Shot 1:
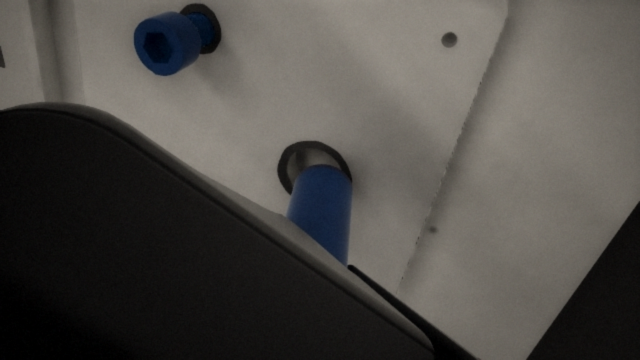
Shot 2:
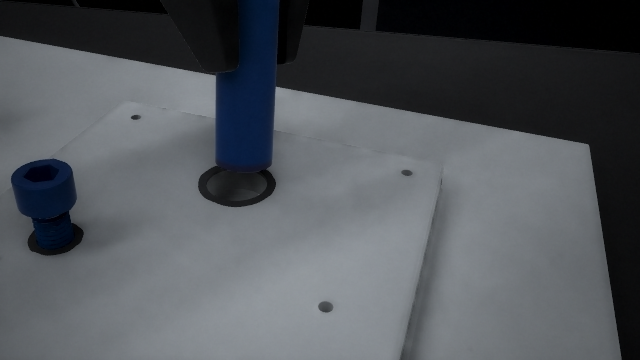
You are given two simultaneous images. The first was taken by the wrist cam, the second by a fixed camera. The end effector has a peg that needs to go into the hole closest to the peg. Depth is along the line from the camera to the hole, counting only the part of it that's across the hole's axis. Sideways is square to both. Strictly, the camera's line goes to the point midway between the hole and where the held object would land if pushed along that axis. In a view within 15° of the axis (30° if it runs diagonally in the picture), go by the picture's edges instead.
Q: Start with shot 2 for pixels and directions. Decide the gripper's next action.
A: Tilt the peg's back end 2° to the left and 12° nearer to the camera, pivoting on its leading end. Move the peg 0.20 cm to the left and 0.37 cm nearer to the camera. Then push it straight in.
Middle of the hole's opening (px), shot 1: [314, 175]
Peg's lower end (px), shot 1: [323, 188]
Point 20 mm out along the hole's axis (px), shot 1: [288, 214]
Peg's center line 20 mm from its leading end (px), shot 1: [315, 233]
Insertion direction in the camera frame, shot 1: [0.31, -0.49, 0.82]
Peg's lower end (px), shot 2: [243, 163]
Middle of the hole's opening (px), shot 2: [236, 183]
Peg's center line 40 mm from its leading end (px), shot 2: [248, 19]
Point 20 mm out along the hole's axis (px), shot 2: [235, 120]
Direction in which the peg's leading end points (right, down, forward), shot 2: [-0.07, 0.92, 0.38]
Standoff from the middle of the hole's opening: 0.42 cm
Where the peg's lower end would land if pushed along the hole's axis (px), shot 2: [243, 175]
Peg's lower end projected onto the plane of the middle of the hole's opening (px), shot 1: [328, 181]
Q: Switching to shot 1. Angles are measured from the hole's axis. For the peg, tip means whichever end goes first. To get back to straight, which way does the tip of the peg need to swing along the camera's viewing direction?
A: Toward the camera
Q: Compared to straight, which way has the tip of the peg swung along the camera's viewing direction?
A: Away from the camera
